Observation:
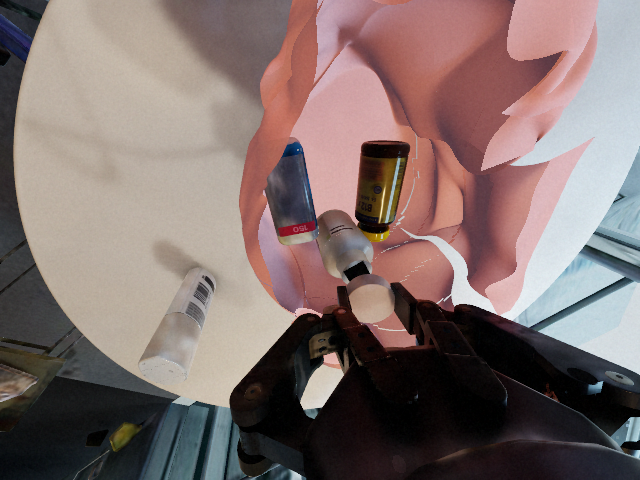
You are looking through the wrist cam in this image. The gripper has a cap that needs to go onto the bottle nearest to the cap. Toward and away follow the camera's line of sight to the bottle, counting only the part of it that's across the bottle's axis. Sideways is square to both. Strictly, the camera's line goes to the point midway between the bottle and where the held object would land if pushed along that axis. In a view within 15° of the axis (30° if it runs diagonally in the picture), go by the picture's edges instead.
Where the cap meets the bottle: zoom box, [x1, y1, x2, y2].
[310, 230, 410, 330]
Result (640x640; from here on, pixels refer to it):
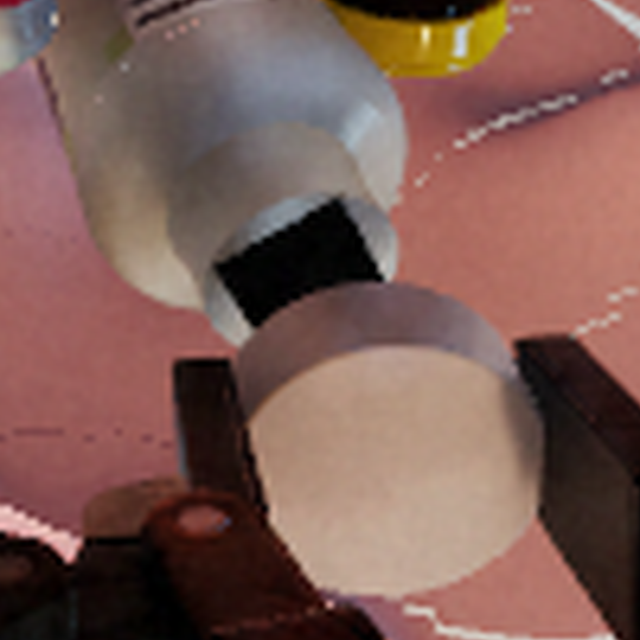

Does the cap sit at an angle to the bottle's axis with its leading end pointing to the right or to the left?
Right

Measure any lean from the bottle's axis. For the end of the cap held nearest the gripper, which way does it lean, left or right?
left

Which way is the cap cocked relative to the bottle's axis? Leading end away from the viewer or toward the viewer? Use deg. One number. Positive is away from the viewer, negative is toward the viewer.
13

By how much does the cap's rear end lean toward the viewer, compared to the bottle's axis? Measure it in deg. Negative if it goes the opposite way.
13

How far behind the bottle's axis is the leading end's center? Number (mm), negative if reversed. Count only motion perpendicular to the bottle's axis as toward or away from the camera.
-1

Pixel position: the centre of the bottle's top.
(302, 276)

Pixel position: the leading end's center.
(367, 408)

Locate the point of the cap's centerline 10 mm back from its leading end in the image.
(383, 460)

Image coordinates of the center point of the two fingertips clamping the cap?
(369, 419)

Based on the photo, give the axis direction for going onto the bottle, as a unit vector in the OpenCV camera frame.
[-0.20, -0.51, 0.83]

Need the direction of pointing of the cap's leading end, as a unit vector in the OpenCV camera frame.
[0.03, -0.39, 0.92]

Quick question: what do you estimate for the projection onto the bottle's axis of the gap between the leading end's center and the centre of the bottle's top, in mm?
26

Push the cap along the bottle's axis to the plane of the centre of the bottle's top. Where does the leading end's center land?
(296, 275)

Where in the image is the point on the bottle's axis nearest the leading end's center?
(374, 408)
